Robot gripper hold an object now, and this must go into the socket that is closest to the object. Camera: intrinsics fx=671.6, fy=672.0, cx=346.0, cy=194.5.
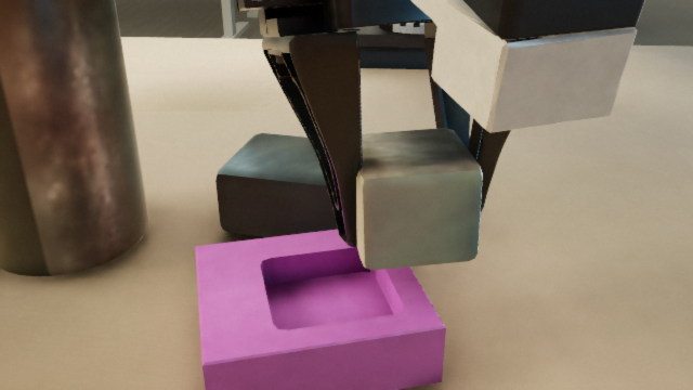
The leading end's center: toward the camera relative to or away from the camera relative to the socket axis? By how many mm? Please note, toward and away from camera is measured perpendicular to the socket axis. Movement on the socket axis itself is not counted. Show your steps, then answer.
Leading end at (410, 240), socket at (328, 284)
Gap along the axis ≈ 13.9 mm
Pushed straight in, it lands at (408, 272)
Its miss has a component of 12.7 px away from the camera
Scale that way ≈ 1.55 px/mm
Offset = 12.7 / 1.55 = 8.2 mm
Answer: away, 8.2 mm
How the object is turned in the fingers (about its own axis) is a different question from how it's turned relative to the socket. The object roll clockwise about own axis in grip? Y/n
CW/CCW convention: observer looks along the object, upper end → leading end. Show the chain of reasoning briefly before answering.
Across its leading end, its midline runs from (357, 244) to (462, 235)
Square in the fingers, that would run from (358, 248) to (459, 231)
So it's rolled about 8° clockwise
Answer: yes
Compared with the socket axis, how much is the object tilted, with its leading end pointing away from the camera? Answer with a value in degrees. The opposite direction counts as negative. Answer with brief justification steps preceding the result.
If it were straight, the object would be seen about 59° from end-on
It's seen about 60° from end-on
Its upper end leans 60 - 59 = 1° away from the camera, so its leading end points toward the camera
Answer: -1
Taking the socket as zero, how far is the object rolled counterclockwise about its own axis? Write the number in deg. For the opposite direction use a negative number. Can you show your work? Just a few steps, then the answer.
Across its leading end, its midline runs from (357, 244) to (462, 235)
Matched to the socket, that would run from (358, 247) to (460, 232)
So it's rolled about 6° clockwise
Answer: -6
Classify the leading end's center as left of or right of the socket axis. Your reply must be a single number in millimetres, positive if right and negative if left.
28.9
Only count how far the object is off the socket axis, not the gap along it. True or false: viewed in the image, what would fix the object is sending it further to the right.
False
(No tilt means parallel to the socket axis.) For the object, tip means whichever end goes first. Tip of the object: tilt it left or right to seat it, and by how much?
Left by 2°
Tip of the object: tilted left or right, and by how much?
Right by 2°
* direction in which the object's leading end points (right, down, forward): [0.03, 0.90, 0.44]
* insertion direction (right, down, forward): [0.01, 0.89, 0.45]
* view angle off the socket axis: 56°
